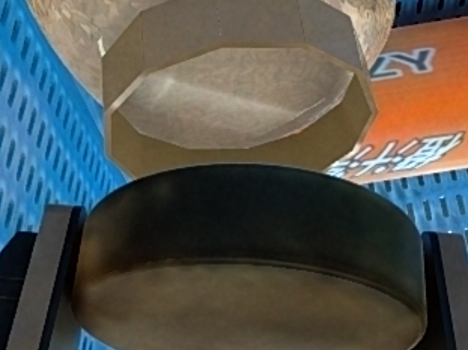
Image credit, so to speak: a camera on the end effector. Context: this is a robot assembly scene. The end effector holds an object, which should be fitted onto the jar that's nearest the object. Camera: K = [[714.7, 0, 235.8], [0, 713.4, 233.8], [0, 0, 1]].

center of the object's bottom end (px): x=251, y=248
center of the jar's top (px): x=239, y=134
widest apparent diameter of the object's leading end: 337 px
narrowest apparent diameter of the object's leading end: 147 px
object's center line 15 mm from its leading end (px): x=247, y=320
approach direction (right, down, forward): [-0.11, -0.89, 0.44]
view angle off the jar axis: 56°
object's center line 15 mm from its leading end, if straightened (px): x=261, y=319
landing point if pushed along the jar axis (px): x=236, y=136
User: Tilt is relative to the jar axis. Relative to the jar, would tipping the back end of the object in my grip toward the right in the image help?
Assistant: Yes
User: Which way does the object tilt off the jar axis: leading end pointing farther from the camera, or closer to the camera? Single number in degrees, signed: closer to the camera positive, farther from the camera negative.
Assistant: -1
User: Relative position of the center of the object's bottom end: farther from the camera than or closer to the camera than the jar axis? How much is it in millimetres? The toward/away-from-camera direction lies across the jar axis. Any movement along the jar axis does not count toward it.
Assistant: farther, 0.6 mm
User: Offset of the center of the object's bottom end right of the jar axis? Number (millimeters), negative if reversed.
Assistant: -0.7
